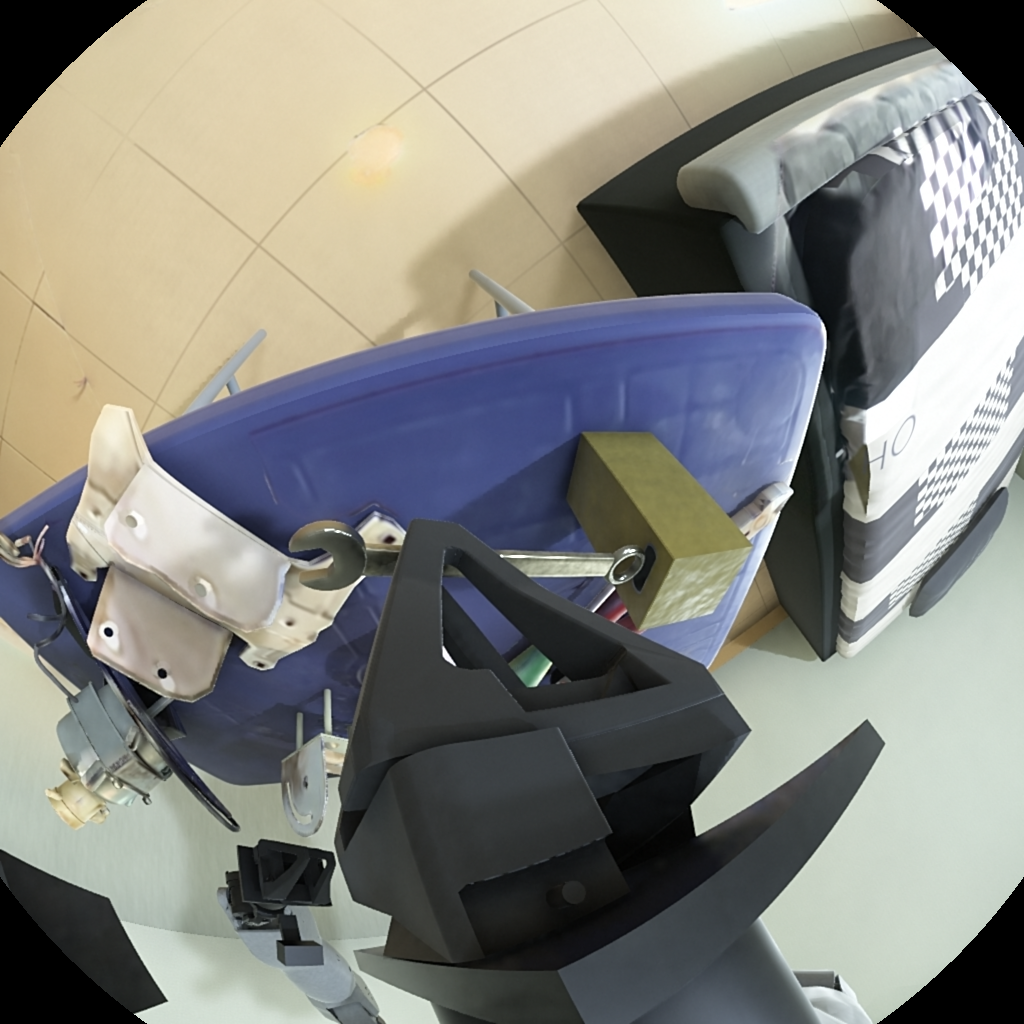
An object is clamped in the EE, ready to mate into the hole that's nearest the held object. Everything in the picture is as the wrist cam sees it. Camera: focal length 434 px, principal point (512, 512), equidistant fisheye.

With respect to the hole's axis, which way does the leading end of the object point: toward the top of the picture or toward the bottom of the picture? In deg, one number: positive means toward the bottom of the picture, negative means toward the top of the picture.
5

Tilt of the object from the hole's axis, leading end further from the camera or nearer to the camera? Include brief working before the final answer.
If it were straight, the object would be seen about 58° from end-on
It's seen about 44° from end-on
Its tail end leans 58 - 44 = 14° nearer to the camera, so its leading end points further from the camera
Final answer: Further
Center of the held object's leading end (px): (641, 564)
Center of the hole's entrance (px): (643, 568)
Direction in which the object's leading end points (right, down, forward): [0.87, 0.07, 0.48]
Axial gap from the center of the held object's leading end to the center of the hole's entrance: 1.1 mm
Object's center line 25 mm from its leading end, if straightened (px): (583, 572)
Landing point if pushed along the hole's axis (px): (643, 564)
